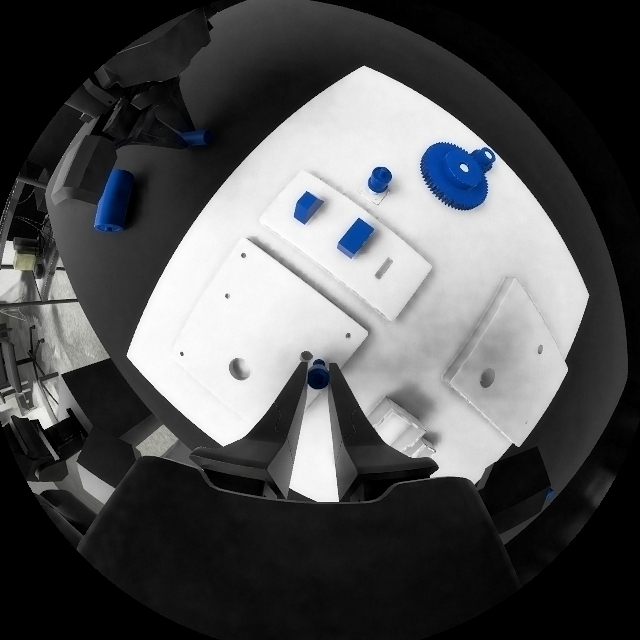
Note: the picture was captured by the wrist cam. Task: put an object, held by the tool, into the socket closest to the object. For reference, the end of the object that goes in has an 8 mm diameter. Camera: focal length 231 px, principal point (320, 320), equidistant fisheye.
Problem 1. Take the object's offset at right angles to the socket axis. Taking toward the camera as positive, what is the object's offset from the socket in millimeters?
-1.8 mm
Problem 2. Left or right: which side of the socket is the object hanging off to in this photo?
right
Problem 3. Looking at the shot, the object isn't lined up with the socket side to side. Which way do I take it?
Left
